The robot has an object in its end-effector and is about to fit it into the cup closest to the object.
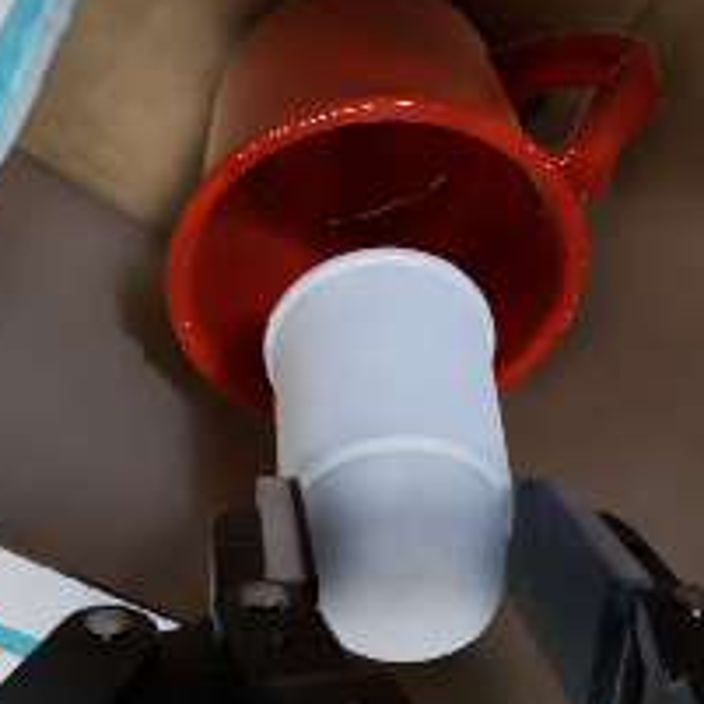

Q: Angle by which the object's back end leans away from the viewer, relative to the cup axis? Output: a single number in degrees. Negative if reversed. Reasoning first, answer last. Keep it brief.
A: Leading end at [376, 342]
50 mm back along its center line: [395, 515]
If it were straight, that would be at [395, 532]
The difference has a component of 16.2 px toward the viewer
At about 3.76 px/mm, that's 16.2 / 3.76 = 4.3 mm
Its back end leans asin(4.3 / 50) = 5° that way, so its leading end points away from the viewer
Answer: -5
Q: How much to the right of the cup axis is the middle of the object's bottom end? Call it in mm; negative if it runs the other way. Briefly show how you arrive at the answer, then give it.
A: Leading end at [376, 342], cup at [370, 293]
Gap along the axis ≈ 20.1 mm
Pushed straight in, it lands at [370, 282]
Its miss has a component of 1.6 px to the right
Scale that way ≈ 4.69 px/mm
Offset = 1.6 / 4.69 = 0.3 mm
Answer: 0.3
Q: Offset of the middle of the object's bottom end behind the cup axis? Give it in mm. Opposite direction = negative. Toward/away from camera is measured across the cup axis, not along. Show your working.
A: Leading end at [376, 342], cup at [370, 293]
Gap along the axis ≈ 20.1 mm
Pushed straight in, it lands at [370, 282]
Its miss has a component of 11.8 px toward the viewer
Scale that way ≈ 3.67 px/mm
Offset = 11.8 / 3.67 = 3.2 mm
Answer: -3.2
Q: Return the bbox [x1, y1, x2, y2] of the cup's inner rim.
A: [183, 120, 567, 426]
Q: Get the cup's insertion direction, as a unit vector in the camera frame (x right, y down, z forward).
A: [0.07, -0.73, 0.68]
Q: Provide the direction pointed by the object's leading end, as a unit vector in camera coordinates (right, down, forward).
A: [0.08, -0.67, 0.74]
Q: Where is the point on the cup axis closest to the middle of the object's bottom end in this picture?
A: [376, 354]
